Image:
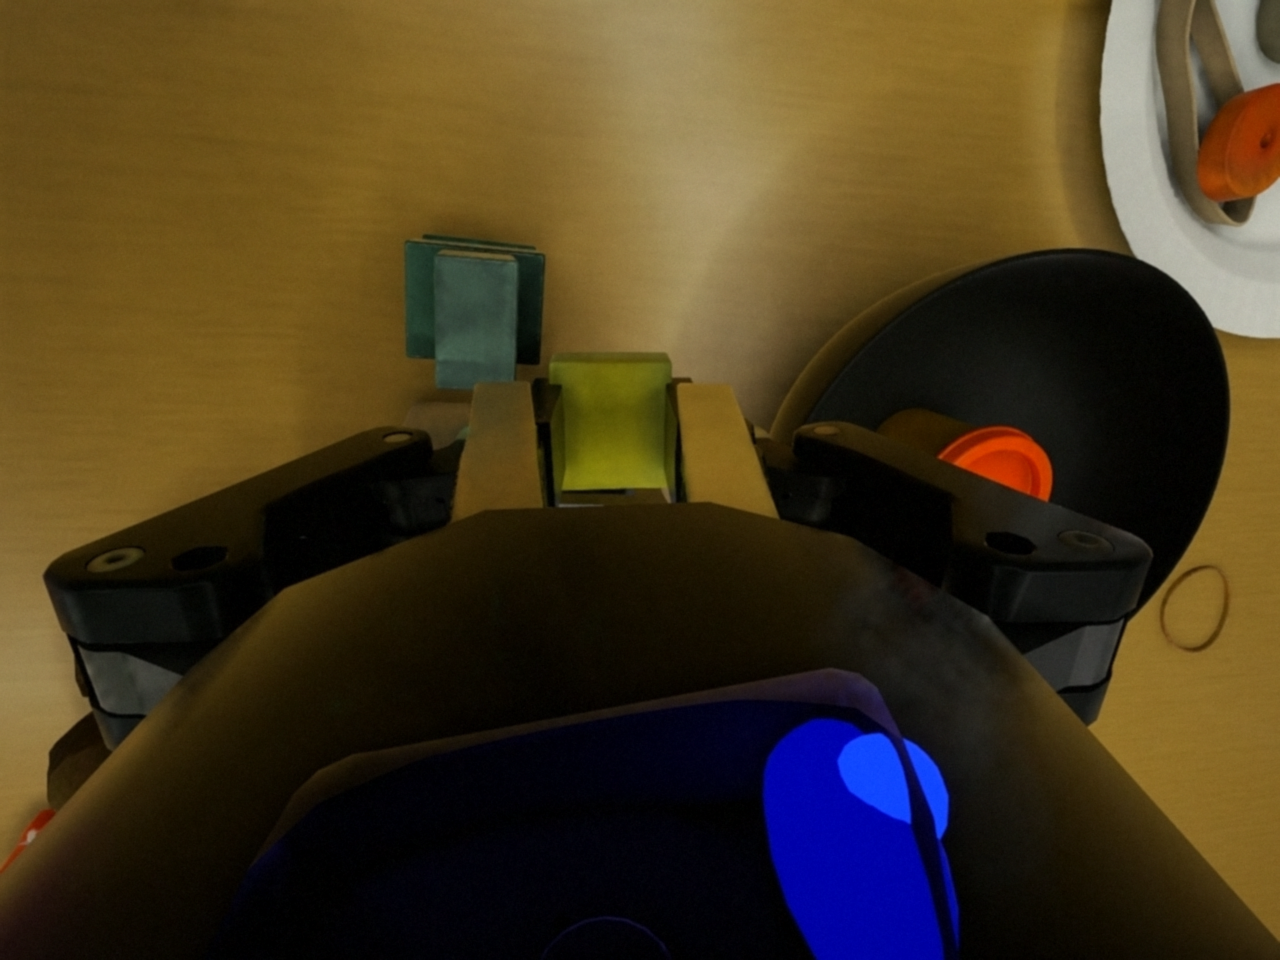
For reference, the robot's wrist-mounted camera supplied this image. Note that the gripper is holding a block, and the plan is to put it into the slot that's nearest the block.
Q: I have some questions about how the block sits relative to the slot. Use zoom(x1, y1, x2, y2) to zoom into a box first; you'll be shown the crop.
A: zoom(400, 290, 780, 670)
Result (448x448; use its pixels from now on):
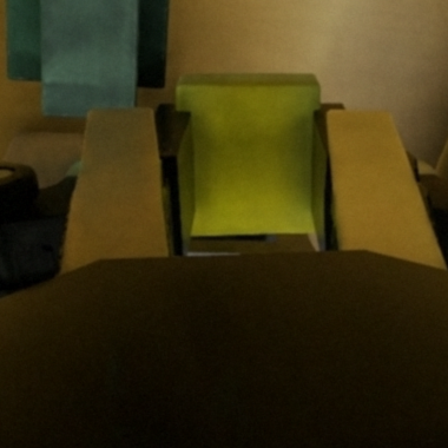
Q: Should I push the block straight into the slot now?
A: No. Tilt the block's tail end 5° right, pivoting on its leading end. Twist it 8° counterclockwise, as seen from its tail end. Move the block 10.2 mm left and 10.1 mm away from the camera. Then slide it straight in.
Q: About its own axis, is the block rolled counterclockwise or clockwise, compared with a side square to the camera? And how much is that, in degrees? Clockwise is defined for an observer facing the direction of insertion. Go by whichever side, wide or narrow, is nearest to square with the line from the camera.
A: 0°
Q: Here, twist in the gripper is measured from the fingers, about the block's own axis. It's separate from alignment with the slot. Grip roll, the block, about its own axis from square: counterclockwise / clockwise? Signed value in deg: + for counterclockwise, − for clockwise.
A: 0
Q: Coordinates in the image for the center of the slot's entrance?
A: (204,227)
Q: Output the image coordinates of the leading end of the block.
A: (249,227)
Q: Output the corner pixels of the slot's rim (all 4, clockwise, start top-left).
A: (132,213), (267,216), (278,241), (132,238)
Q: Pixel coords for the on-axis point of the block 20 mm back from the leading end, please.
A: (248,138)
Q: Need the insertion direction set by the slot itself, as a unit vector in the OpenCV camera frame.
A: [-0.09, 0.93, 0.35]
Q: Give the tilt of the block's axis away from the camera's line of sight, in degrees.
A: 69
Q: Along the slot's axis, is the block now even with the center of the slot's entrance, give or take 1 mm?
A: no
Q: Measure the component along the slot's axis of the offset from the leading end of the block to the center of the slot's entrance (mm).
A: 4.7
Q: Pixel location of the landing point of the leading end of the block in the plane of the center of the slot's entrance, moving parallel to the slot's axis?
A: (247,247)
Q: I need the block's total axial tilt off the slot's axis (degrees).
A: 5
